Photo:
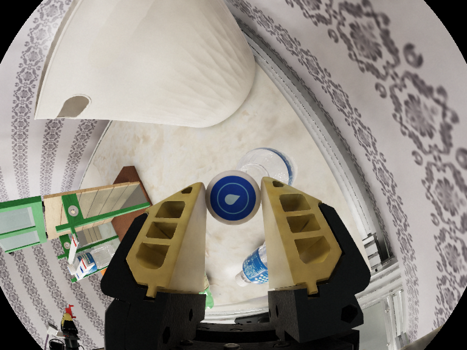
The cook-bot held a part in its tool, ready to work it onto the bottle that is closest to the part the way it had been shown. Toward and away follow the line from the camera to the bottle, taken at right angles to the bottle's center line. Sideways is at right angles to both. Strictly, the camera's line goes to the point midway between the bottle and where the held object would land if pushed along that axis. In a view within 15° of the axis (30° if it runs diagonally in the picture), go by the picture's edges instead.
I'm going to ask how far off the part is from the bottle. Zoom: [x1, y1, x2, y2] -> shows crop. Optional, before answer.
[190, 150, 290, 250]
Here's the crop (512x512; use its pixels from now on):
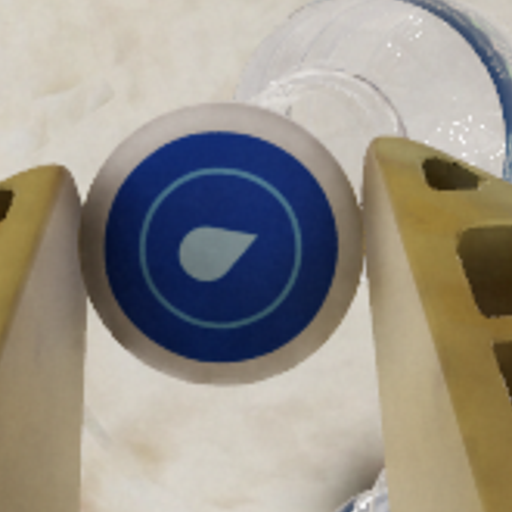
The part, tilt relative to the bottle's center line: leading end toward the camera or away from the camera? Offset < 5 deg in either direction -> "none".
away
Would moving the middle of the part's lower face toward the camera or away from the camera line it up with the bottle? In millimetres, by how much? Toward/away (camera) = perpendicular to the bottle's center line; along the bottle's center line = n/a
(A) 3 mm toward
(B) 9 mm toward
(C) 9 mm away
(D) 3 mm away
D
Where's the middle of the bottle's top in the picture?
(292, 169)
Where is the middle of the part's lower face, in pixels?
(225, 230)
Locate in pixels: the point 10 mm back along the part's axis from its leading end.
(222, 242)
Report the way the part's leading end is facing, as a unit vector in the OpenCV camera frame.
[0.03, -0.01, 1.00]
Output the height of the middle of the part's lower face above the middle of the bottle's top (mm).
37 mm
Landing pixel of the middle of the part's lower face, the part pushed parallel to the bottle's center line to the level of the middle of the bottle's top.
(319, 184)
